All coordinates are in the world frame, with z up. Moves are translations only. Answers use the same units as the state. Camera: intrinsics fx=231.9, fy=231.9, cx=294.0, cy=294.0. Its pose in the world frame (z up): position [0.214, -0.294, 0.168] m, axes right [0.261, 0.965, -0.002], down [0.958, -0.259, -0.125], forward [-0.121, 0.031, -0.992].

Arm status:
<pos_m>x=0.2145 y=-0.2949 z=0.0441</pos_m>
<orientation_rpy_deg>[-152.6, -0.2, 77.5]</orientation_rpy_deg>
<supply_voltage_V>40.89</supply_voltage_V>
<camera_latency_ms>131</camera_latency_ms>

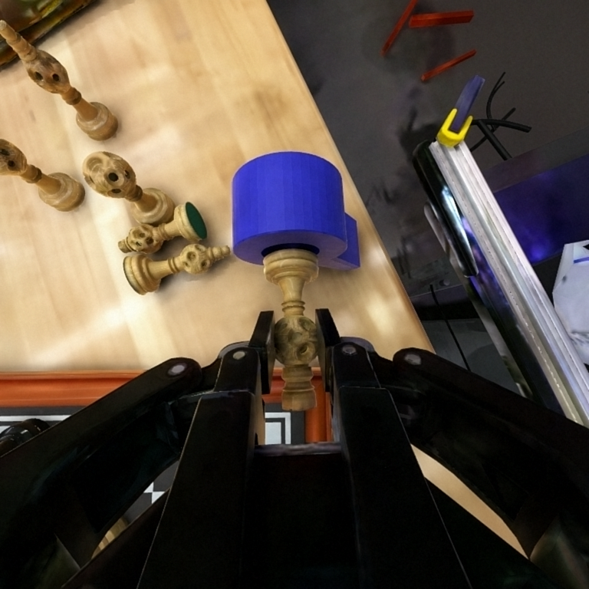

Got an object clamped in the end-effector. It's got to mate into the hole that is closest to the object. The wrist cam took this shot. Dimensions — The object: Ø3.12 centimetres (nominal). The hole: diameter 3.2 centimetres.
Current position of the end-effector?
x=0.2145 y=-0.2949 z=0.0441
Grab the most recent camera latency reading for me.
131 ms
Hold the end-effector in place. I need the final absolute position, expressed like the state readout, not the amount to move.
x=0.2145 y=-0.2949 z=0.0441
